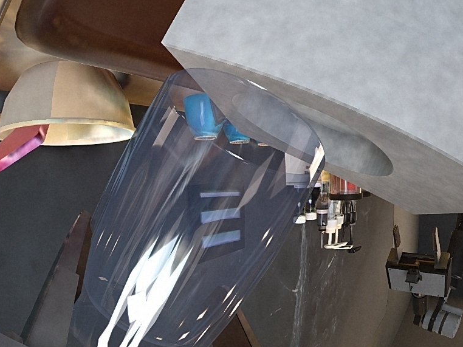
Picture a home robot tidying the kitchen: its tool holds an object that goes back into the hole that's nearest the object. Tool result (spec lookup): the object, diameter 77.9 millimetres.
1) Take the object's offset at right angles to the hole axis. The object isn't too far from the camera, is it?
No, it isn't.

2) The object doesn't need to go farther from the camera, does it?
Yes, it does.

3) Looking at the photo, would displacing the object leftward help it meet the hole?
No

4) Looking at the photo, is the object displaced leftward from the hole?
Yes

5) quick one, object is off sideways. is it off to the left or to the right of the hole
to the left

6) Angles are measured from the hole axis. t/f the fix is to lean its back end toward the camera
false

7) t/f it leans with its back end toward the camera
true

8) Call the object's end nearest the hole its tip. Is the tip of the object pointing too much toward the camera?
No
